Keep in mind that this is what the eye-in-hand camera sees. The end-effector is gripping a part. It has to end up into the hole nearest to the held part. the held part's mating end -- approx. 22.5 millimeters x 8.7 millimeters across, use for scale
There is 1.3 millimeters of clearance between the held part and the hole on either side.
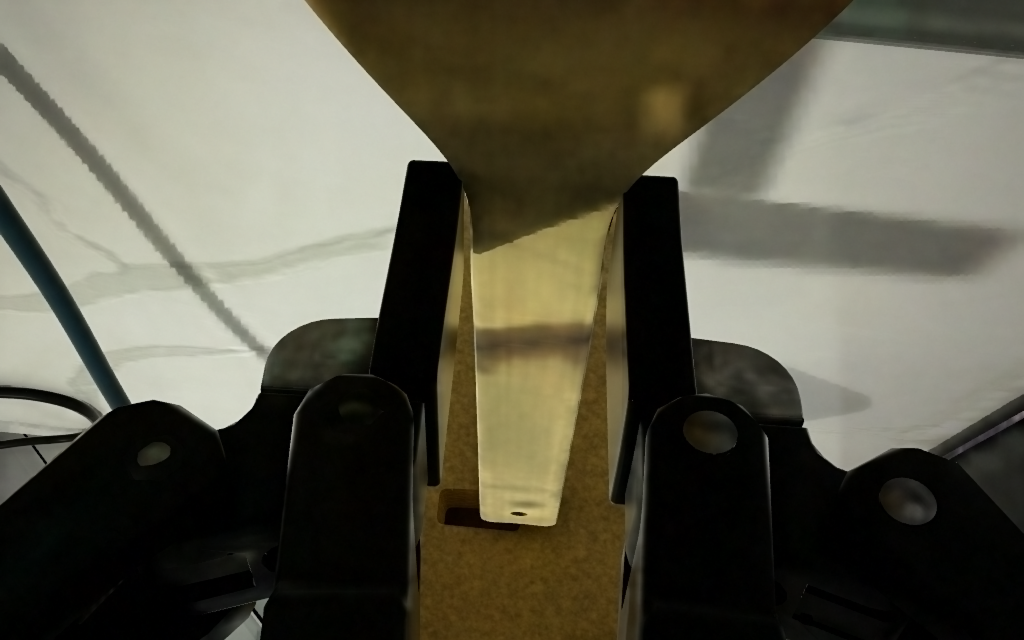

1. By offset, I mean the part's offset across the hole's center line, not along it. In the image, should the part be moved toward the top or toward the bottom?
Top
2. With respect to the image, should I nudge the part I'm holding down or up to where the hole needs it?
up
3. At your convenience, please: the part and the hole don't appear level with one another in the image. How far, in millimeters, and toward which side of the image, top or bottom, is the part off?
Toward the bottom, 1.1 mm
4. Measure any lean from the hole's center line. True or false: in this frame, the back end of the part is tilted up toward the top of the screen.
True
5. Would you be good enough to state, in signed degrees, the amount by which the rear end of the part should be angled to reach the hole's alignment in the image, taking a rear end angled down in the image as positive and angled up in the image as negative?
+4°
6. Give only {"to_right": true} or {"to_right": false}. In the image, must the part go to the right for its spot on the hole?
{"to_right": false}
